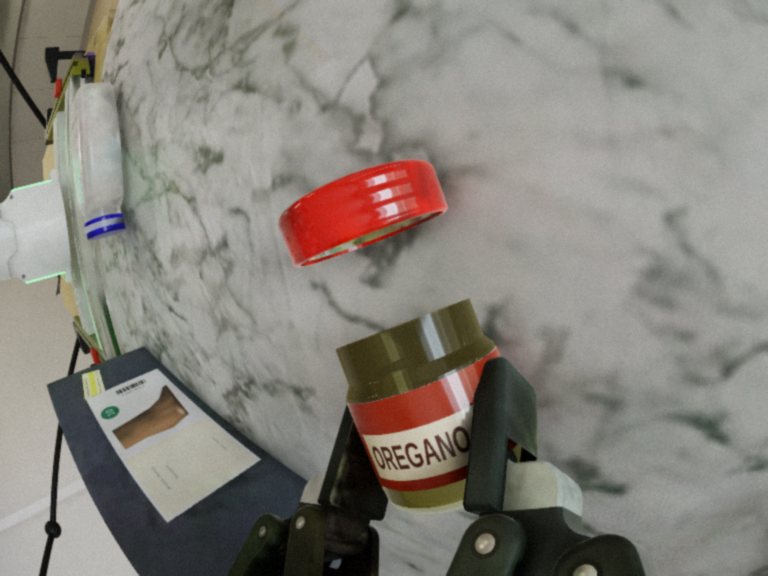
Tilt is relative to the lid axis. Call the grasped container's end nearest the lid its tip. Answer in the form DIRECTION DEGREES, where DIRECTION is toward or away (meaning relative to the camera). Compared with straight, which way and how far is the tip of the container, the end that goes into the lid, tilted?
away 11

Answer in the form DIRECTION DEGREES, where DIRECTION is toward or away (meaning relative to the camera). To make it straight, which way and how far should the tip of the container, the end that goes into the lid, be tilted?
toward 11
